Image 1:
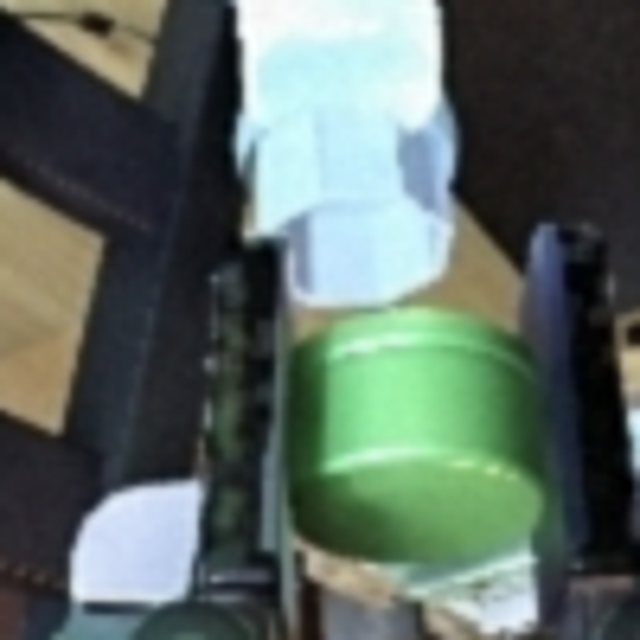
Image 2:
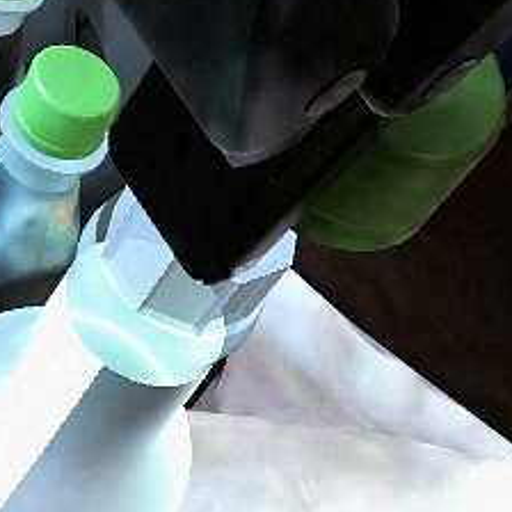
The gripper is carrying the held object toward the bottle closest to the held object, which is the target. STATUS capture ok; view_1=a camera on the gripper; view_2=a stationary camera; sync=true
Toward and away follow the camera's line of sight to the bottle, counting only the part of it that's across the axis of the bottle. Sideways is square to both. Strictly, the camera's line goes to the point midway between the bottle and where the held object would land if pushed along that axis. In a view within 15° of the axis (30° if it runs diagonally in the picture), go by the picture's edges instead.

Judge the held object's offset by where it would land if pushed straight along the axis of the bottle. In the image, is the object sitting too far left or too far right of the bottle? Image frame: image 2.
Right

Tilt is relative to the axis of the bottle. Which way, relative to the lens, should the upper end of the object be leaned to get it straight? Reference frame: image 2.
Away from the lens

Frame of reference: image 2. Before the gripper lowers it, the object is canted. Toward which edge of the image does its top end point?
Left
